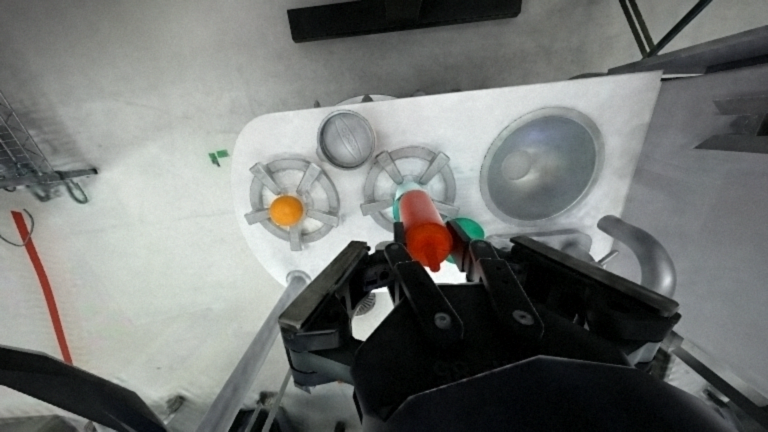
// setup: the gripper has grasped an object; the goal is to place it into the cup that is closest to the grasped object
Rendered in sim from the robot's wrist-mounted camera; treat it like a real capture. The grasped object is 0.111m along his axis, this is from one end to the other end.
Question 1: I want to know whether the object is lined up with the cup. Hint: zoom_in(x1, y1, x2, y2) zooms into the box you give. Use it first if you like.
zoom_in(340, 120, 490, 270)
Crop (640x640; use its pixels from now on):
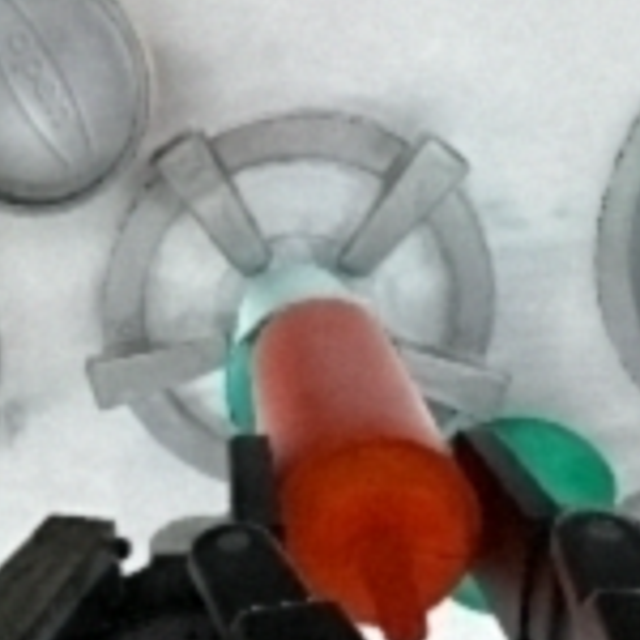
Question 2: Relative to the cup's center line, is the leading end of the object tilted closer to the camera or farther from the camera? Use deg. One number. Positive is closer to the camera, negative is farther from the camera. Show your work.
Leading end at (320, 364)
50 mm back along its center line: (347, 447)
If it were straight, that would be at (346, 444)
The difference has a component of 3.0 px farther from the camera
At about 4.62 px/mm, that's 3.0 / 4.62 = 0.6 mm
Its rear end leans asin(0.6 / 50) = 1° that way, so its leading end points closer to the camera
Final answer: +1
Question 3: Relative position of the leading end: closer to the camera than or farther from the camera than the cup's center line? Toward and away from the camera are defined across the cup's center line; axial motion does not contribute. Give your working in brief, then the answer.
Leading end at (320, 364), cup at (315, 388)
Gap along the axis ≈ 16.0 mm
Pushed straight in, it lands at (314, 345)
Its miss has a component of 42.0 px closer to the camera
Scale that way ≈ 3.57 px/mm
Offset = 42.0 / 3.57 = 11.8 mm
Final answer: closer
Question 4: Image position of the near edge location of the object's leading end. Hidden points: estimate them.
(301, 299)
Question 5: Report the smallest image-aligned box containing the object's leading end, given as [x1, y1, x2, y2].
[250, 295, 391, 429]
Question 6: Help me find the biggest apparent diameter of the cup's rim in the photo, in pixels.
175
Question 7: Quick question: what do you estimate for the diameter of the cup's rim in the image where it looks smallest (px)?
160
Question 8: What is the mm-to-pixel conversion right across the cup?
3.8
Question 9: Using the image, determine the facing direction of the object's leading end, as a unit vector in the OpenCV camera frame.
[0.03, -0.37, 0.93]
